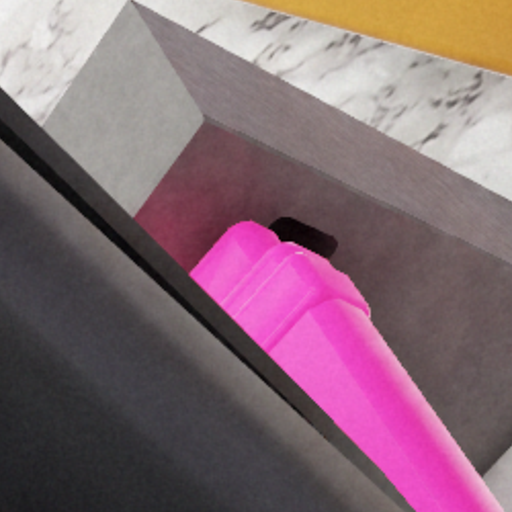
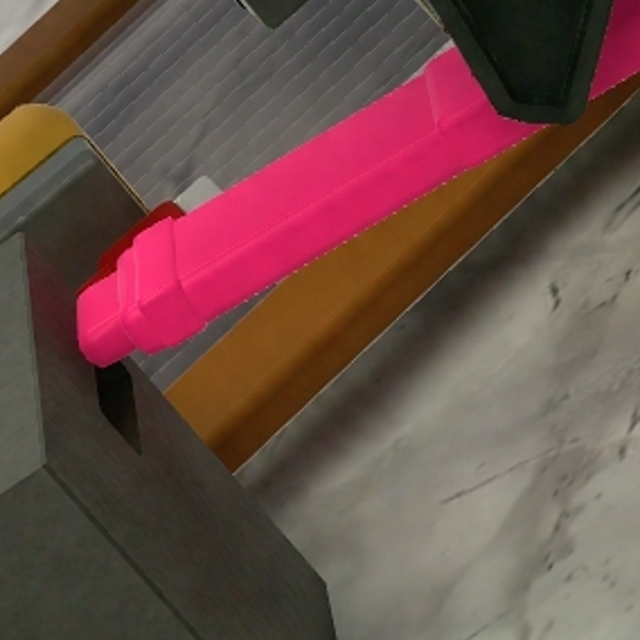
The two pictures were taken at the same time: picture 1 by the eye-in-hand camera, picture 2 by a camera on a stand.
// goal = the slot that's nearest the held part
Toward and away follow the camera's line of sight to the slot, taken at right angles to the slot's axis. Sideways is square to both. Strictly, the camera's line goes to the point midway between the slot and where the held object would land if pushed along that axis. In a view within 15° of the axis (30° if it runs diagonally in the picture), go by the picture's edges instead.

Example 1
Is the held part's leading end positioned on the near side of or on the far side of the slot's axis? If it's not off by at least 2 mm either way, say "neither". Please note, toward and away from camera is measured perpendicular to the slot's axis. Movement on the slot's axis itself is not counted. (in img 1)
Near side
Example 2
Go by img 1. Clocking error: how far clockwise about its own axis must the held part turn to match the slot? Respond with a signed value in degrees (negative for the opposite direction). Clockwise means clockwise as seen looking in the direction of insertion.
-5
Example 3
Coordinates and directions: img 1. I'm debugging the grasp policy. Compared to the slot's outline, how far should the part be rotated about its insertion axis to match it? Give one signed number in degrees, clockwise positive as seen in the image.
-5°
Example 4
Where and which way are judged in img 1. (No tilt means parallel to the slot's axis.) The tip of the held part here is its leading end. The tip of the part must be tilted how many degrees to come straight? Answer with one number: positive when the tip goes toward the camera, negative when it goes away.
-4°
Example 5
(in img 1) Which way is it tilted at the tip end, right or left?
left
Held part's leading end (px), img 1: (206, 274)
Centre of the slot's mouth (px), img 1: (246, 309)
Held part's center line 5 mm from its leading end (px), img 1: (222, 301)
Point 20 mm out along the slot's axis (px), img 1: (308, 419)
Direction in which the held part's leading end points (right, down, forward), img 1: [-0.40, -0.63, 0.66]
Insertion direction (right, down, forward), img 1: [-0.35, -0.61, 0.71]
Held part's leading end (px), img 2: (83, 335)
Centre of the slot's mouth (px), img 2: (115, 391)
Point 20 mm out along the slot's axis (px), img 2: (220, 320)
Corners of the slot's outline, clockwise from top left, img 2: (89, 325), (130, 373), (142, 460), (100, 411)
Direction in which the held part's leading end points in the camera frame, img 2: [-0.84, 0.50, 0.19]
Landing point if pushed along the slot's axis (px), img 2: (77, 339)
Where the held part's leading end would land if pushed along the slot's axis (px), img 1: (203, 268)
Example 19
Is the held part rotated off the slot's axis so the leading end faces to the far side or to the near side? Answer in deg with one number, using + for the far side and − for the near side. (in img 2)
-1
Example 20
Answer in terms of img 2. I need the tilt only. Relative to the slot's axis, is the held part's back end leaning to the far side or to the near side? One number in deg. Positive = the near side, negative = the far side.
-1
